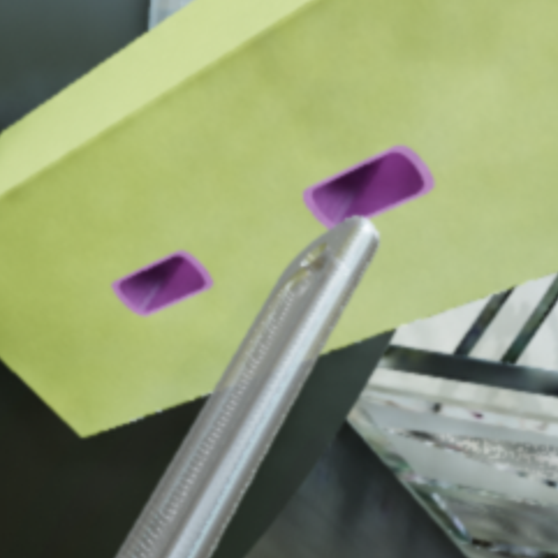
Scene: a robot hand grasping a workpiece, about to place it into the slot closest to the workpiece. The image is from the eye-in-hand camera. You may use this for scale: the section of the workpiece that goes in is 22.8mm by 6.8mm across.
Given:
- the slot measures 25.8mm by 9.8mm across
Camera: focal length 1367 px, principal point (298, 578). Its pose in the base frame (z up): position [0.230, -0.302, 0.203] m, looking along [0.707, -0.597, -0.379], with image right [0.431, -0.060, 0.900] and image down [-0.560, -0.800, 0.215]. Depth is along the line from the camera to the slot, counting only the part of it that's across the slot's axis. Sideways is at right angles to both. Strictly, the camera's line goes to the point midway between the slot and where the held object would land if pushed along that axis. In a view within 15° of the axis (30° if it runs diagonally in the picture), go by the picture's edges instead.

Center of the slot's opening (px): (366, 190)
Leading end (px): (343, 236)
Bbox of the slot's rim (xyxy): [305, 147, 431, 229]
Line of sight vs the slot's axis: 45 degrees
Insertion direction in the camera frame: [0.39, -0.77, 0.50]
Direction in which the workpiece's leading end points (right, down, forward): [0.33, -0.69, 0.64]
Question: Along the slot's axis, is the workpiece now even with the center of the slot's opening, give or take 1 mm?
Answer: No
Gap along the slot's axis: 9.3 mm
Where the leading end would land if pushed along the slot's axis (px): (361, 206)
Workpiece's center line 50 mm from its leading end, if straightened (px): (235, 422)
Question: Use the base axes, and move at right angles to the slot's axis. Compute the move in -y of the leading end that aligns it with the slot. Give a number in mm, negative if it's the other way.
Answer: -3.9
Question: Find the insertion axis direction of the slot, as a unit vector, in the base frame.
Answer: [0.96, 0.30, 0.00]
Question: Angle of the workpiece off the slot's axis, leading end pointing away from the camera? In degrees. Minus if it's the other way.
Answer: 10
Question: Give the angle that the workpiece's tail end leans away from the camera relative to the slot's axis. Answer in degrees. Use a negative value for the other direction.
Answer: -10
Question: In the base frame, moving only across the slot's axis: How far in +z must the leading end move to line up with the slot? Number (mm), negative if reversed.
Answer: 1.8
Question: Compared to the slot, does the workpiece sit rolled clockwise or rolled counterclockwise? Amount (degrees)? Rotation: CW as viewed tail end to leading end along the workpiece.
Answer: Counterclockwise, 4 degrees
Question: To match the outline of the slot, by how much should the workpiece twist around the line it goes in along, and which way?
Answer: Clockwise, 4°.
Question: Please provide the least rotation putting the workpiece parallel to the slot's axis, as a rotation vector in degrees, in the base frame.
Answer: [2, -5, 9]
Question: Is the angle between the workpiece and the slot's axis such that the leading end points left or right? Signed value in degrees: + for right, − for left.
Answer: 0
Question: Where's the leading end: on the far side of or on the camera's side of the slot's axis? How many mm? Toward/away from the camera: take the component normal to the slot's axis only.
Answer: Far side, 4.4 mm
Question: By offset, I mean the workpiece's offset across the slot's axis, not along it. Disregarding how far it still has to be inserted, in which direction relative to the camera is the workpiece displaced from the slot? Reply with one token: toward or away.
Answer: away
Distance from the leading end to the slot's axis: 4.5 mm
